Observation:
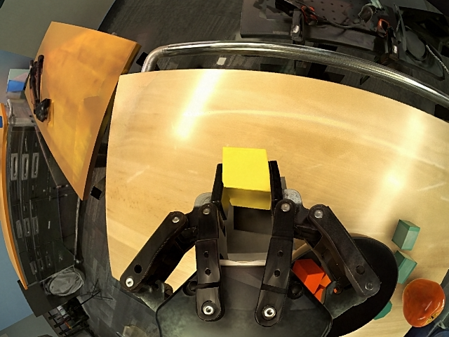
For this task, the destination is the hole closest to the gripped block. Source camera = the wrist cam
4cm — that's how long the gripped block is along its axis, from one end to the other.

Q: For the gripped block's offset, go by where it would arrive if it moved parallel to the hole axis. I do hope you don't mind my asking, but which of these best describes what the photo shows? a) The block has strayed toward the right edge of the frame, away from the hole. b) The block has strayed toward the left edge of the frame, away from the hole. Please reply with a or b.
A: b
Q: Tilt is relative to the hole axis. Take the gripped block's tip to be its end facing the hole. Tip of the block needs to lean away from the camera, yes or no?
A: No
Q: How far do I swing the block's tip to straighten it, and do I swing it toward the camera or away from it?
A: 8°, toward the camera
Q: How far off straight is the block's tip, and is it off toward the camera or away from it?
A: 8°, away from the camera
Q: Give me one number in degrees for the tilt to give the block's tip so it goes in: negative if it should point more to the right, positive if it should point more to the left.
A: +5°
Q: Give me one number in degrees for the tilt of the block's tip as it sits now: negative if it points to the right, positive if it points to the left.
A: -5°
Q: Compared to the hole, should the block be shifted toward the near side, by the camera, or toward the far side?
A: Toward the near side, 19.0 mm.
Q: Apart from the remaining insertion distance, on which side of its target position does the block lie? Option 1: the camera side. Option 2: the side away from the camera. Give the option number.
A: 2
